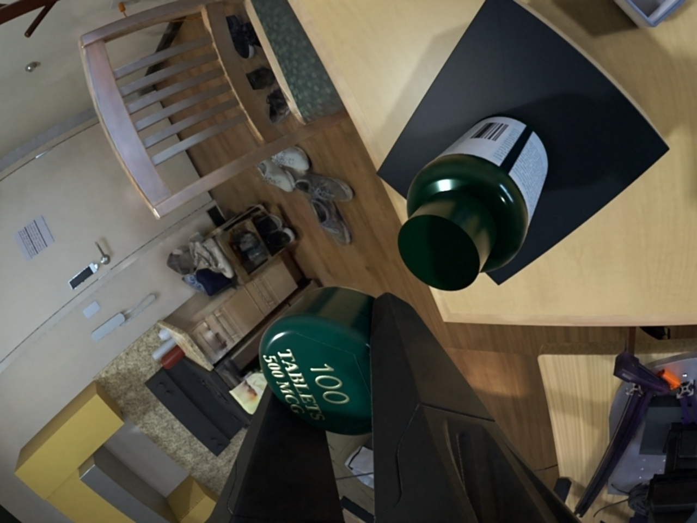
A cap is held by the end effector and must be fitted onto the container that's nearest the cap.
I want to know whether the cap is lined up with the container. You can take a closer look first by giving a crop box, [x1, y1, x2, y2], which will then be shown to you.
[240, 130, 580, 470]
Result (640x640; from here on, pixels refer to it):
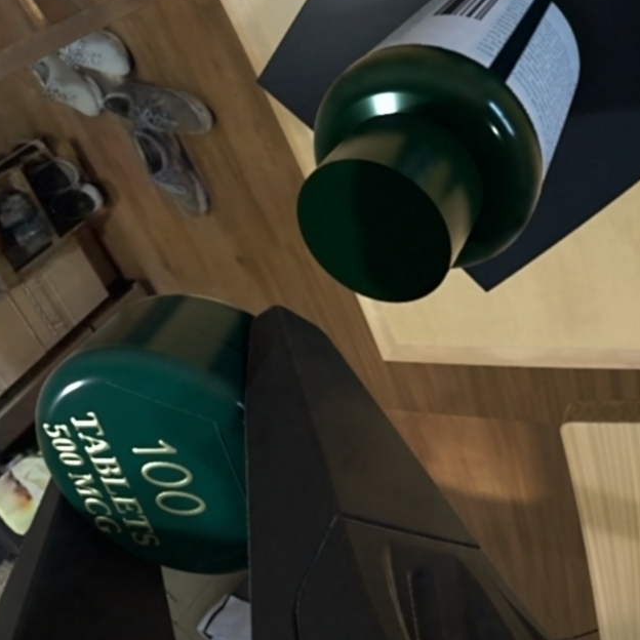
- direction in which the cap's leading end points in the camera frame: [0.38, -0.38, 0.84]
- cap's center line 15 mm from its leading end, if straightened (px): (144, 478)
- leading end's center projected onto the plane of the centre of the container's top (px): (334, 251)
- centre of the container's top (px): (370, 235)

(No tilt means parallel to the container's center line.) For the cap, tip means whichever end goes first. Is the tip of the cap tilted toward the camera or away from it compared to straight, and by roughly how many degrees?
Away from the camera, 21°

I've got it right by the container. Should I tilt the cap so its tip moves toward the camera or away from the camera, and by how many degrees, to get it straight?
Tip toward the camera, 21°
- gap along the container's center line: 42 mm
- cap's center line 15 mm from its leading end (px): (163, 469)

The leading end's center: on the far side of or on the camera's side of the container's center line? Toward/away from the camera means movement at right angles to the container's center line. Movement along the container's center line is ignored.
far side

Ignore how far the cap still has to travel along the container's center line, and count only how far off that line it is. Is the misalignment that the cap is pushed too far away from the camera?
Yes

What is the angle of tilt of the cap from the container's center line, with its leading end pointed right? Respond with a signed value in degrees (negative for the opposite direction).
-5

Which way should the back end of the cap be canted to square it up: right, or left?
It should be canted left.
